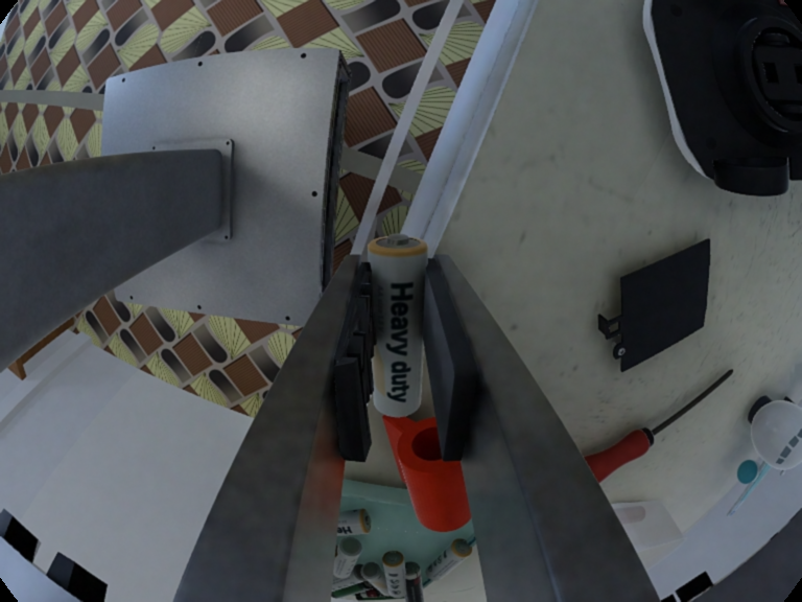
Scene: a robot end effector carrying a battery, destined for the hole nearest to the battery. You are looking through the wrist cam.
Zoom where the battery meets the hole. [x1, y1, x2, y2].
[250, 130, 600, 480]
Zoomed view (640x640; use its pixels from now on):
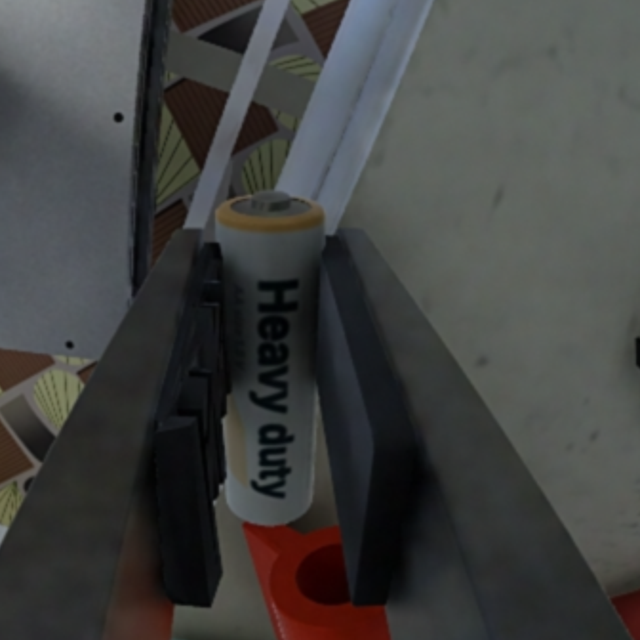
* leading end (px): (269, 499)
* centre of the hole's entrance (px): (336, 573)
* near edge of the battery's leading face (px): (273, 529)
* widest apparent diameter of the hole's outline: 83 px
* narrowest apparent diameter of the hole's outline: 61 px
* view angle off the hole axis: 41 degrees
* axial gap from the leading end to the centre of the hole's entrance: 22.5 mm
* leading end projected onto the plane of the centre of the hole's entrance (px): (290, 585)
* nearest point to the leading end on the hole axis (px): (321, 485)

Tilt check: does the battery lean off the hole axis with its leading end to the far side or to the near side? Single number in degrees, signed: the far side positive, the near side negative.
2

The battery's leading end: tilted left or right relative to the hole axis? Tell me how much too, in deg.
10 degrees left

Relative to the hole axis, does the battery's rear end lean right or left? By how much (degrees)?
10 degrees right
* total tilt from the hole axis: 11 degrees
